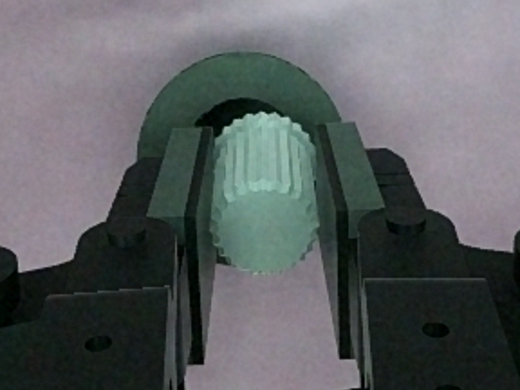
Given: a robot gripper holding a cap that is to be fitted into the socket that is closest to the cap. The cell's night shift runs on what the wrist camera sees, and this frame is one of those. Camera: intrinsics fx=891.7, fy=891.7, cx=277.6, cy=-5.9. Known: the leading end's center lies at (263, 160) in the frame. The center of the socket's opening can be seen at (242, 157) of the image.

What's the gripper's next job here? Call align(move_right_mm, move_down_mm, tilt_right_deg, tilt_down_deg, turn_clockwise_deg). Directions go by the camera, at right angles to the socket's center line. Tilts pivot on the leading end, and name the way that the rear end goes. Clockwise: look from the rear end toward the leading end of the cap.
align(-3.7, -0.1, 0, -23, 0)
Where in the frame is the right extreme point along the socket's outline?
(302, 157)
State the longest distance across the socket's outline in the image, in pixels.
122 px
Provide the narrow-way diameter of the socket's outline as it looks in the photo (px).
119 px
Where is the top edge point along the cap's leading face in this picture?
(263, 111)
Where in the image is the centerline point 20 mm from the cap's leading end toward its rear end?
(264, 220)
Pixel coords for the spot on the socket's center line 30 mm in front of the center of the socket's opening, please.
(240, 170)
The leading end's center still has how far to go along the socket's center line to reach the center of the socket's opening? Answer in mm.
Unclear from nearly end-on: probably 0 to 15 mm. A side view would settle it.
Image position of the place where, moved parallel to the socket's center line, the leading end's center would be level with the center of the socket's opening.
(263, 158)
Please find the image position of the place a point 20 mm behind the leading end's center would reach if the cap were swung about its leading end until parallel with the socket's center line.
(264, 169)
